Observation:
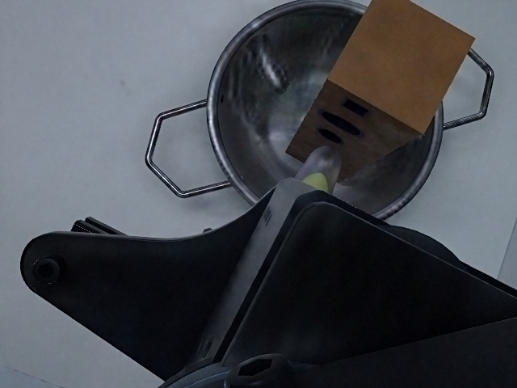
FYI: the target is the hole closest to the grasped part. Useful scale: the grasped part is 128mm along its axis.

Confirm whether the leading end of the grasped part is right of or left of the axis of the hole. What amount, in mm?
Right, 1.4 mm
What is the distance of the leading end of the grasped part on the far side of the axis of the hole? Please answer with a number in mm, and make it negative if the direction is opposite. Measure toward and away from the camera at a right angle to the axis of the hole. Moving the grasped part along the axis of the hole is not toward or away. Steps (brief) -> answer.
Leading end at (332, 147), hole at (341, 123)
Gap along the axis ≈ 6.5 mm
Pushed straight in, it lands at (342, 130)
Its miss has a component of 5.1 px away from the camera
Scale that way ≈ 1.02 px/mm
Offset = 5.1 / 1.02 = 5.0 mm
Final answer: 5.0
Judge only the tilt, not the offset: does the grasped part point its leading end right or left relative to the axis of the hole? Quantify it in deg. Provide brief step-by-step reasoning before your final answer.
Leading end at (332, 147)
10 mm back along its center line: (318, 175)
If it were straight, that would be at (317, 174)
The difference has a component of 0.7 px right
At about 3.16 px/mm, that's 0.7 / 3.16 = 0.2 mm
Its rear end leans asin(0.2 / 10) = 1° that way, so its leading end points left
Final answer: Left, 1 degree
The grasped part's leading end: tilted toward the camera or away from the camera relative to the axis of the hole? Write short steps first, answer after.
If it were straight, the grasped part would be seen about 74° from end-on
It's seen about 81° from end-on
Its rear end leans 81 - 74 = 7° away from the camera, so its leading end points toward the camera
Final answer: Toward
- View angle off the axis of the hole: 71 degrees
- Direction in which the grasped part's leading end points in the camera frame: [0.47, -0.88, 0.01]
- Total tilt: 7 degrees
